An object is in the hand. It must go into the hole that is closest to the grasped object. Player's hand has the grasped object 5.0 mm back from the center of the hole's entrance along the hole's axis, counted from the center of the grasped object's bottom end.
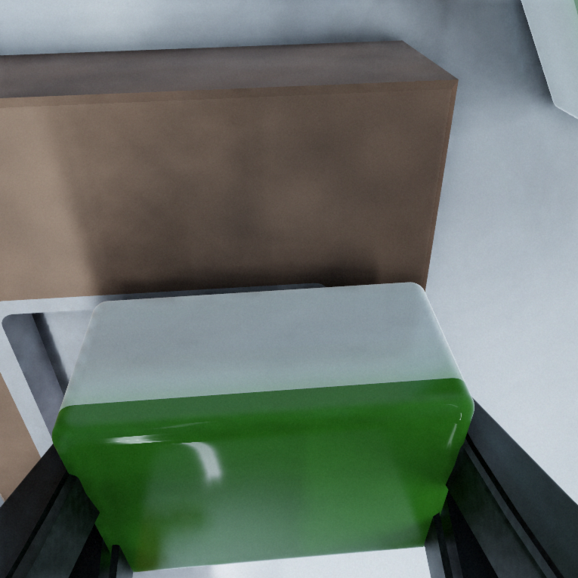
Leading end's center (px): [265, 366]
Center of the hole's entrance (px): [172, 385]
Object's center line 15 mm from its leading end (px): [269, 436]
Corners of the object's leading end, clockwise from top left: [93, 296], [421, 275], [396, 419], [141, 438]
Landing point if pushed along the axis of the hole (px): [265, 348]
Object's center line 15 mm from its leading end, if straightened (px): [268, 432]
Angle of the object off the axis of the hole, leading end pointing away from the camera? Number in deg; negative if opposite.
-4
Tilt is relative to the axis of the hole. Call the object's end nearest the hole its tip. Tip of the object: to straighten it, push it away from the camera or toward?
Away
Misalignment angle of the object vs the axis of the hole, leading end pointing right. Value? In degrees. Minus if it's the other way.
-1
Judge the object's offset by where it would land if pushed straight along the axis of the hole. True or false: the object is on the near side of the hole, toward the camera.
True
